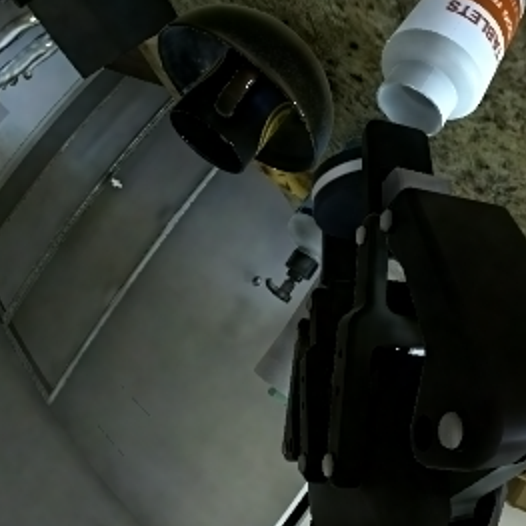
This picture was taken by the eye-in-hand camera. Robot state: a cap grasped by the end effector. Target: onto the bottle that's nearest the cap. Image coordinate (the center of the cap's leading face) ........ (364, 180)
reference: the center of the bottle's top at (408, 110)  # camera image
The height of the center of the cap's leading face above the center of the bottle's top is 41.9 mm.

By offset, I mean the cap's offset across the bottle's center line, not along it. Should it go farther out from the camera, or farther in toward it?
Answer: Farther out from the camera, 7.1 mm.
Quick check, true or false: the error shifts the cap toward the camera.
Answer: True
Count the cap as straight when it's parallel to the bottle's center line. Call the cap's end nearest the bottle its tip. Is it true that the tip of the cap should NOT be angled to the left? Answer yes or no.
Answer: yes
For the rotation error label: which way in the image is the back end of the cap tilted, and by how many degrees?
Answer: Right, 34°
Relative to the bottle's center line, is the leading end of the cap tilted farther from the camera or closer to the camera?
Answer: farther
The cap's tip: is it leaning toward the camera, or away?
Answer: away
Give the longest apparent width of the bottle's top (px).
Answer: 74 px
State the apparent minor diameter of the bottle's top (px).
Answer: 43 px
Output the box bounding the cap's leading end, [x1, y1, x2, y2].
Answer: [310, 144, 418, 209]
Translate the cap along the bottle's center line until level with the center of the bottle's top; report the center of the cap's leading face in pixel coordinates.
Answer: (415, 102)
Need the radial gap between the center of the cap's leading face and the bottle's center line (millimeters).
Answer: 7.1 mm
